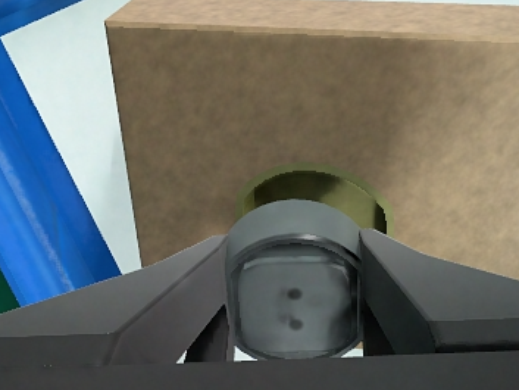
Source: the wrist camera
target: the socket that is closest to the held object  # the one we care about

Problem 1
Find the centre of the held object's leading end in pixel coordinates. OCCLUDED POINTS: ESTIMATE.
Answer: x=295, y=264
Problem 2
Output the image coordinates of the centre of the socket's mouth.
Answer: x=313, y=244
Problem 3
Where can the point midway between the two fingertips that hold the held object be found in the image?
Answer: x=295, y=265
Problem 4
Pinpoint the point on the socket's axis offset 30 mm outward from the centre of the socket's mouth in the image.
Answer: x=276, y=334
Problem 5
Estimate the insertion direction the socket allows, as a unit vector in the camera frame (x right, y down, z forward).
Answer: [0.24, -0.54, 0.81]
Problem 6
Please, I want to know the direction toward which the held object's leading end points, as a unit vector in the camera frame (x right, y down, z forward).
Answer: [0.02, -0.56, 0.83]
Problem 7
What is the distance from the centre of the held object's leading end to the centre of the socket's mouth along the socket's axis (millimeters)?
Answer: 15.3
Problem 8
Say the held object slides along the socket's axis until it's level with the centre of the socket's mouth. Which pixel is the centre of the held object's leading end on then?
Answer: x=313, y=222
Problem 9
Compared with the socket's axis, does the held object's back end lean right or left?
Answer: Right
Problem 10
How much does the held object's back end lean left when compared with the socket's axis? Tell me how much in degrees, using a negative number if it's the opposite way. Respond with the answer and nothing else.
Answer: -12
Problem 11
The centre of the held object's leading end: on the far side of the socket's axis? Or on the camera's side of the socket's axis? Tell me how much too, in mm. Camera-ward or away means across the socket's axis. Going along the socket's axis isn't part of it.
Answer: 4.7 mm to the camera's side
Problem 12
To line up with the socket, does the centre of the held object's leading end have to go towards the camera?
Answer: No
